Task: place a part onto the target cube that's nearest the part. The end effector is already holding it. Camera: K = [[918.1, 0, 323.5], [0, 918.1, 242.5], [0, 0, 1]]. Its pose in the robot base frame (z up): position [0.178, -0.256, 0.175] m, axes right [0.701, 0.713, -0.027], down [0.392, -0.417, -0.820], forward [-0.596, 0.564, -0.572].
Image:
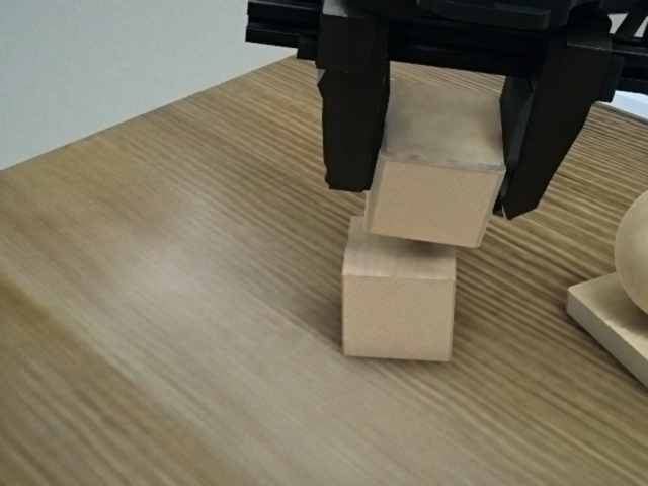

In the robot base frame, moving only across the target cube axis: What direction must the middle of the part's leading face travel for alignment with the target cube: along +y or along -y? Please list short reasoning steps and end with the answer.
Move right ≈ -5.4 mm, along [0.77, 0.64, 0.00]
Move to the far side ≈ -6.1 mm, along [-0.64, 0.77, 0.00]
y: -5.4 × 0.64 + -6.1 × 0.77 = -8.2 mm
=> -y
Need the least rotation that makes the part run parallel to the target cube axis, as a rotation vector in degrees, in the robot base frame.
[-5, -16, 0]
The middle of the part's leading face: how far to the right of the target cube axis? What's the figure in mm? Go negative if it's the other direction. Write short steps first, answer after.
Lower end at (422, 199), target cube at (400, 245)
Gap along the axis ≈ 11.5 mm
Pushed straight on, it lands at (420, 233)
Its miss has a component of 19.4 px right
Scale that way ≈ 3.61 px/mm
Offset = 19.4 / 3.61 = 5.4 mm
=> 5.4
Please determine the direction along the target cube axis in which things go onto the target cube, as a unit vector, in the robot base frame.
[0.00, 0.00, -1.00]
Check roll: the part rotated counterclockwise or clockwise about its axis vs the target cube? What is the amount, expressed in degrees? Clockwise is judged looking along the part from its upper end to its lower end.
Counterclockwise, 1 degree
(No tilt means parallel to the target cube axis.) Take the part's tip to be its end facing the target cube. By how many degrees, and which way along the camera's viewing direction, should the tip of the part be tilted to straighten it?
14° toward the camera
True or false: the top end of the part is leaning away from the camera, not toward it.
False
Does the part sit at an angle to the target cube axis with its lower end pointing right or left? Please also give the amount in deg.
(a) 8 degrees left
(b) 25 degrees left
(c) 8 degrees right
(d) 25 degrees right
a
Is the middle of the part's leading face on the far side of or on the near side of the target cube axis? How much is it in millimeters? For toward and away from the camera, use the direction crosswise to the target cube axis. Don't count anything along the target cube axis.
Far side, 6.1 mm
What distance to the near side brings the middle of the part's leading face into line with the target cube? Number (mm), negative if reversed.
6.1
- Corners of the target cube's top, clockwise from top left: (350, 214), (456, 218), (456, 279), (340, 274)
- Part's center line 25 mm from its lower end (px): (439, 131)
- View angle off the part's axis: 44 degrees
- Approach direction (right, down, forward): [0.03, 0.82, 0.57]
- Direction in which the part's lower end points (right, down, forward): [-0.10, 0.64, 0.76]
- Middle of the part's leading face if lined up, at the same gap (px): (401, 210)
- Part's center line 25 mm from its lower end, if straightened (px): (425, 116)
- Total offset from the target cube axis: 8.2 mm
